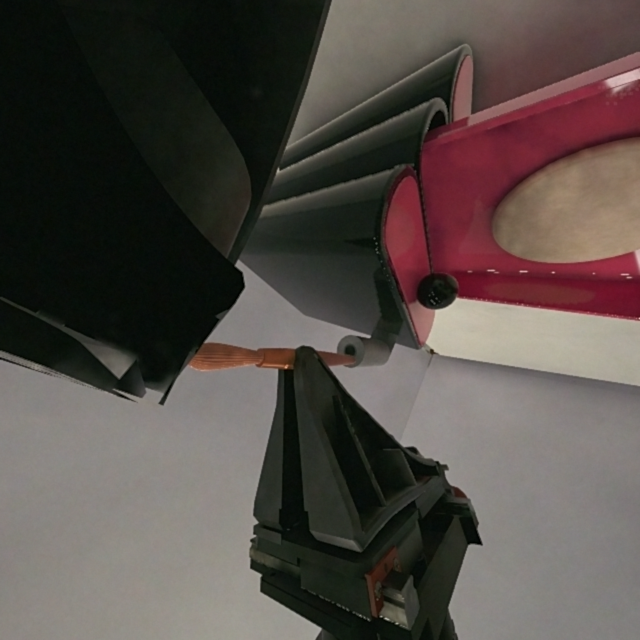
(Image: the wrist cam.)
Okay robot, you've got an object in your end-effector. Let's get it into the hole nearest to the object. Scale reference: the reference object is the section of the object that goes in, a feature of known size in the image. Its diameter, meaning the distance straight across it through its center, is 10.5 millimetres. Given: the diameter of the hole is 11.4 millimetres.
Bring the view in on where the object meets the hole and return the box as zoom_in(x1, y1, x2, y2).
zoom_in(300, 300, 400, 400)
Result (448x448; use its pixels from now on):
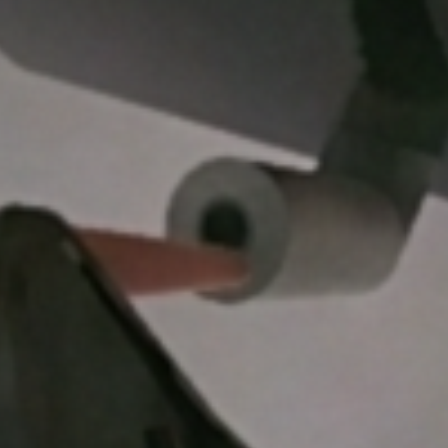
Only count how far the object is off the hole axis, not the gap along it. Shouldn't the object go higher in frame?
Yes
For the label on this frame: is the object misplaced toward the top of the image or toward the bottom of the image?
Bottom
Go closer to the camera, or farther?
Farther.
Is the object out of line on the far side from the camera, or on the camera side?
On the camera side, 4.0 mm.
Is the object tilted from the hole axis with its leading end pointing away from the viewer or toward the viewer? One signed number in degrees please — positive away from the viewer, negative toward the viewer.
0
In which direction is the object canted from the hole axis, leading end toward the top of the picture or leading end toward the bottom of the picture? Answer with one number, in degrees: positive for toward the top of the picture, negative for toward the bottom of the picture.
-1
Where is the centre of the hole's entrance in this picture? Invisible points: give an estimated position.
[223, 229]
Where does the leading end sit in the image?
[239, 268]
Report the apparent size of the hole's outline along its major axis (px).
58 px
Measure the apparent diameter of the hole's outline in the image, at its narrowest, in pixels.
50 px
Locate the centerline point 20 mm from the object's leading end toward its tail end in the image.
[180, 267]
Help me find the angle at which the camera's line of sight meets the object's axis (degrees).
30°
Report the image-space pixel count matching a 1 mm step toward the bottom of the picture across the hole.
5.1
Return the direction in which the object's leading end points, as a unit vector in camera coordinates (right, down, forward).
[0.64, 0.17, 0.75]
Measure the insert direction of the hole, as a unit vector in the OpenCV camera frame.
[0.64, 0.15, 0.76]
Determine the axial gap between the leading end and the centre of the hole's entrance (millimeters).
1.0 mm
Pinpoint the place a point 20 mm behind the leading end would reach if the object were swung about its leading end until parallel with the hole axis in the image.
[181, 268]
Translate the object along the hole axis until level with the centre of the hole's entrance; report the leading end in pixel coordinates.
[241, 268]
